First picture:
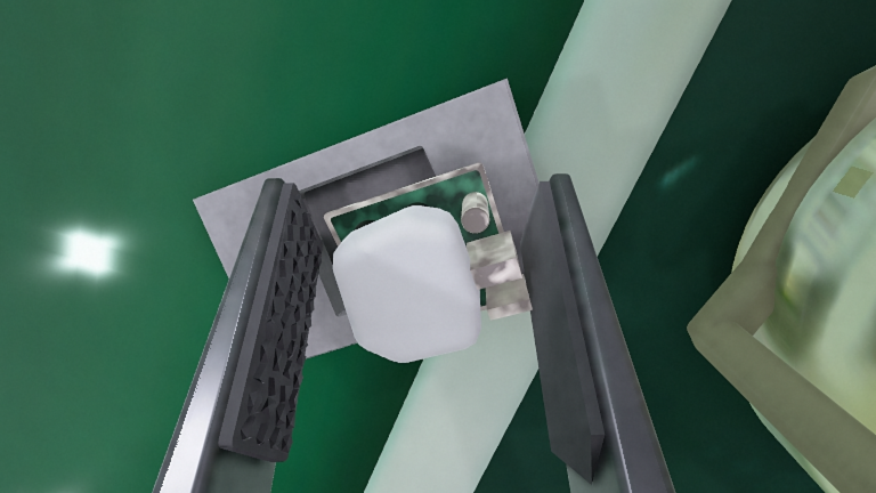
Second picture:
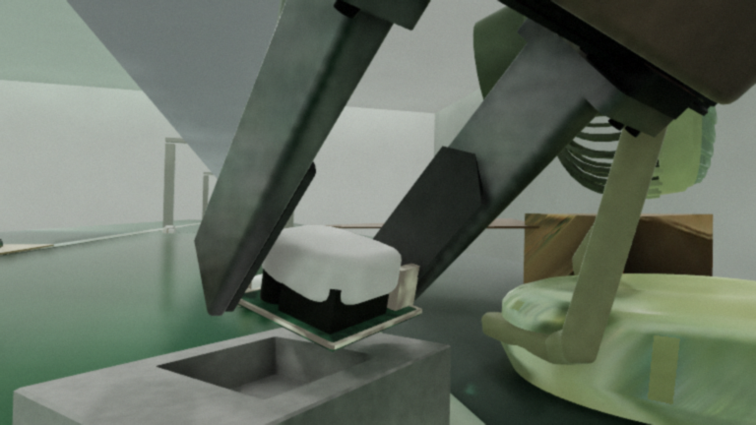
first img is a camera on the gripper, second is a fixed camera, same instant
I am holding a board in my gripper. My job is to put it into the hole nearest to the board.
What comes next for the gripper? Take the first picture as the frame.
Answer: Tilt the board's rear end 13 degrees up in the image, pivoting on its leading end. Move the board 16.0 mm left and 2.7 mm up in the image. Then guide it straight in.
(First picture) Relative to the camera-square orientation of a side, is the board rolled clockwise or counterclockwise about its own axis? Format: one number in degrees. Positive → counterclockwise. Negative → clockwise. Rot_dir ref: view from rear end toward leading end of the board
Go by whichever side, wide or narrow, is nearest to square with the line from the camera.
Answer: 31
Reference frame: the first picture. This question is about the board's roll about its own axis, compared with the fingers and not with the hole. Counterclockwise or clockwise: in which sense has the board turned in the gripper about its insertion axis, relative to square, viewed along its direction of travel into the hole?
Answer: Counterclockwise
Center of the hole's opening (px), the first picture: (379,234)
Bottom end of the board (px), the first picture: (429,255)
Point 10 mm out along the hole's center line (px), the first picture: (371,241)
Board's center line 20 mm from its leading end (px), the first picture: (420,296)
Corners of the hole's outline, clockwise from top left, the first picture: (285,195), (427,142), (473,274), (336,317)
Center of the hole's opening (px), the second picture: (273,360)
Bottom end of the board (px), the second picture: (330,307)
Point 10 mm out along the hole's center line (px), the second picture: (274,323)
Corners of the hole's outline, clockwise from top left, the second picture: (154,366), (278,335), (379,356), (264,400)
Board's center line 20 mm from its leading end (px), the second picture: (340,239)
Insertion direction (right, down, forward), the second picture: [-0.02, 1.00, -0.01]
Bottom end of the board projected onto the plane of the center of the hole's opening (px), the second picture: (329,354)
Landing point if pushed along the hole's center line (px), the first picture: (434,244)
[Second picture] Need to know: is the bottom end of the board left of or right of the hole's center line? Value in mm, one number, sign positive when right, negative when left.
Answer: 15.3
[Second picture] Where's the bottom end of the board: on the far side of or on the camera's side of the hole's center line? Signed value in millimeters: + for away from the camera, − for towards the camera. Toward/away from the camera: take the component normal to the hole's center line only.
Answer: 5.3
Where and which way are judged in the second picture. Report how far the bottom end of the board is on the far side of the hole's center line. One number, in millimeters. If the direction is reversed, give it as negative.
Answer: 5.3
